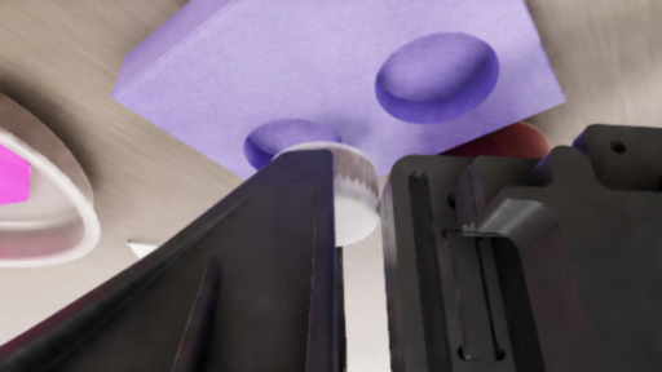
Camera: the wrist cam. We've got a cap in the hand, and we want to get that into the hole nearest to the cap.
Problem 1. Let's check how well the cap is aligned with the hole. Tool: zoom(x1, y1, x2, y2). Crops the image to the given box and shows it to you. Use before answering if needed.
zoom(190, 20, 470, 300)
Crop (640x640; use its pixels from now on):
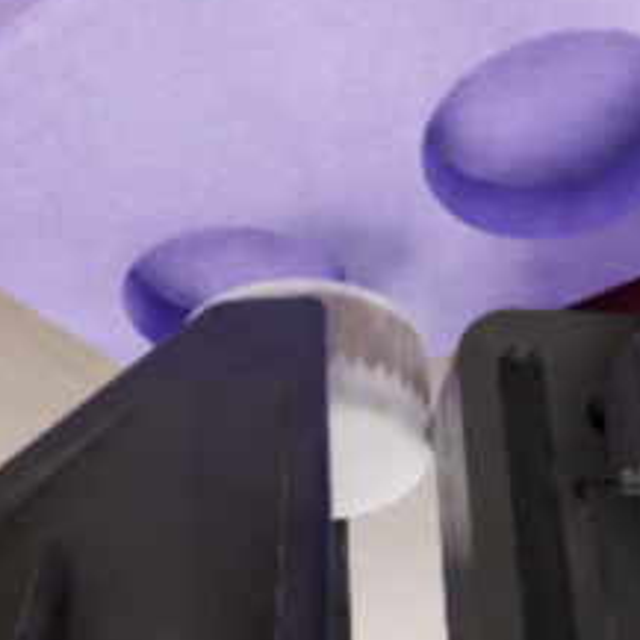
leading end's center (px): (302, 357)
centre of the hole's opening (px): (238, 305)
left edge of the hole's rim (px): (122, 302)
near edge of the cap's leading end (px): (308, 276)
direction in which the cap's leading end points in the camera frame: [0.01, -0.83, 0.56]
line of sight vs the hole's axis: 52°
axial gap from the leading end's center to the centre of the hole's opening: 13.7 mm
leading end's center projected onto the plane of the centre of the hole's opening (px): (302, 269)
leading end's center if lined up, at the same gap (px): (234, 390)
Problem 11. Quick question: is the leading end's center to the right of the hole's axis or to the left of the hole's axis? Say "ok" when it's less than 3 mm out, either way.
right
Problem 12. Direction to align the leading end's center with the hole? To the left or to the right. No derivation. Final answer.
left
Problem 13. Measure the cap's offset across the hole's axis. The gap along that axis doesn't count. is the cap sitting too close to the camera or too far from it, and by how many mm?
too close to the camera, 7.7 mm
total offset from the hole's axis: 11.3 mm
